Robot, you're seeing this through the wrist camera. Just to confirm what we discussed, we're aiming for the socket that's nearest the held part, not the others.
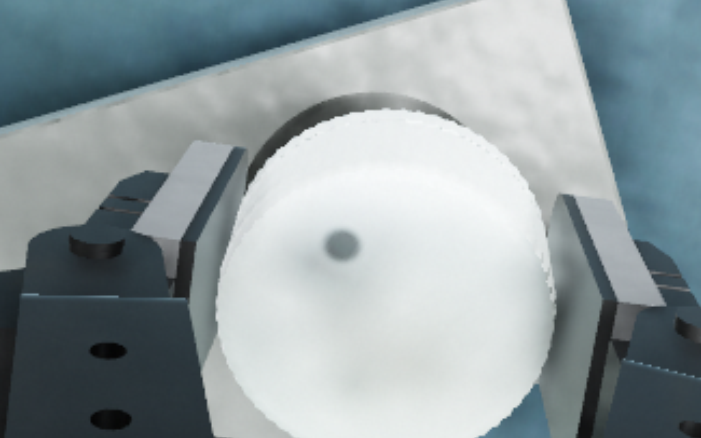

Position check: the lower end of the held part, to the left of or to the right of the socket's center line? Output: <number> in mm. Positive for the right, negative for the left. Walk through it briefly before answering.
Leading end at (390, 251), socket at (373, 229)
Gap along the axis ≈ 23.3 mm
Pushed straight in, it lands at (385, 211)
Its miss has a component of 12.0 px to the right
Scale that way ≈ 6.64 px/mm
Offset = 12.0 / 6.64 = 1.8 mm
Final answer: 1.8
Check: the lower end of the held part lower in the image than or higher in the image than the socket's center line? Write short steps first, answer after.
Leading end at (390, 251), socket at (373, 229)
Gap along the axis ≈ 23.3 mm
Pushed straight in, it lands at (385, 211)
Its miss has a component of 17.9 px toward the top of the picture
Scale that way ≈ 6.52 px/mm
Offset = 17.9 / 6.52 = 2.7 mm
Final answer: Higher
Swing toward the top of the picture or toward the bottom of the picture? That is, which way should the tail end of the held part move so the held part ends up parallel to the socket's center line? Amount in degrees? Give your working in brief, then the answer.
Leading end at (390, 251)
10 mm back along its center line: (387, 289)
If it were straight, that would be at (392, 271)
The difference has a component of 18.6 px toward the bottom of the picture
At about 7.92 px/mm, that's 18.6 / 7.92 = 2.3 mm
Its tail end leans asin(2.3 / 10) = 13° that way, so its leading end points toward the top of the picture
Final answer: Up, 13°
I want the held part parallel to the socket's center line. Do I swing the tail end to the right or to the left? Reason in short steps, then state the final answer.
Leading end at (390, 251)
10 mm back along its center line: (387, 289)
If it were straight, that would be at (392, 271)
The difference has a component of 5.0 px to the left
At about 8.09 px/mm, that's 5.0 / 8.09 = 0.6 mm
Its tail end leans asin(0.6 / 10) = 3° that way, so its leading end points to the right
Final answer: Right
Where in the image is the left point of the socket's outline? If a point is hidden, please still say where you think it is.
(233, 231)
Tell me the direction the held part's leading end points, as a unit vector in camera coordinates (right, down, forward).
[-0.01, -0.32, 0.95]
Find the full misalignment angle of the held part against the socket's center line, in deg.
14°
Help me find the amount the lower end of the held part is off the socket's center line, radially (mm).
3.3 mm
